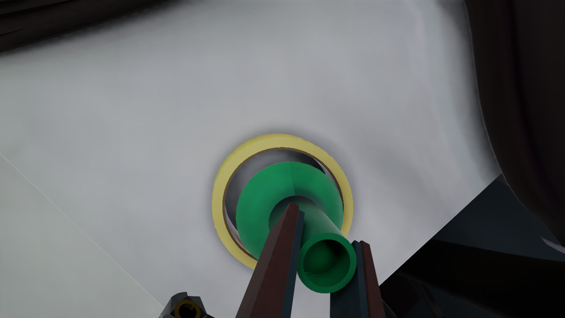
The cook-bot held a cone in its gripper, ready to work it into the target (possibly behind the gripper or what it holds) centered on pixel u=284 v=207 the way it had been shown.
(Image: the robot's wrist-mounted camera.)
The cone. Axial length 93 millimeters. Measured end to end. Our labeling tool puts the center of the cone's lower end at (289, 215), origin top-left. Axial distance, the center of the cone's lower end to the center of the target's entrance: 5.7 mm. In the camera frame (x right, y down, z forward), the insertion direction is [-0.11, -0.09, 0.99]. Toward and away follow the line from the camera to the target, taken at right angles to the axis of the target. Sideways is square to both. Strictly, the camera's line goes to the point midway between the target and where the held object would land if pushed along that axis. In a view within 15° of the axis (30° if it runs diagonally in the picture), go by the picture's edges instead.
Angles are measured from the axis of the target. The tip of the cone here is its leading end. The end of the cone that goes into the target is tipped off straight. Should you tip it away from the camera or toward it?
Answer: toward
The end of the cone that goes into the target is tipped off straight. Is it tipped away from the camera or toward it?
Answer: away
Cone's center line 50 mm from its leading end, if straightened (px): (303, 240)
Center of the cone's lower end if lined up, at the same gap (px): (285, 209)
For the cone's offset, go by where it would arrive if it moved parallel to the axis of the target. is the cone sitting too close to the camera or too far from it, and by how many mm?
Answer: too far from the camera, 4.5 mm
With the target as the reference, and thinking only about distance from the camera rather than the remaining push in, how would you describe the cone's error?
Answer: Further from the camera than the target
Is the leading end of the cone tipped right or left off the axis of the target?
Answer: Left
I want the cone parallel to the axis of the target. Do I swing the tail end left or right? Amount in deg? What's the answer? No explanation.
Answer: Left, 2°
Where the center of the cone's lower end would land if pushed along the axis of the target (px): (288, 212)
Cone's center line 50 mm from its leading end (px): (304, 236)
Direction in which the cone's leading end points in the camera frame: [-0.12, -0.04, 0.99]
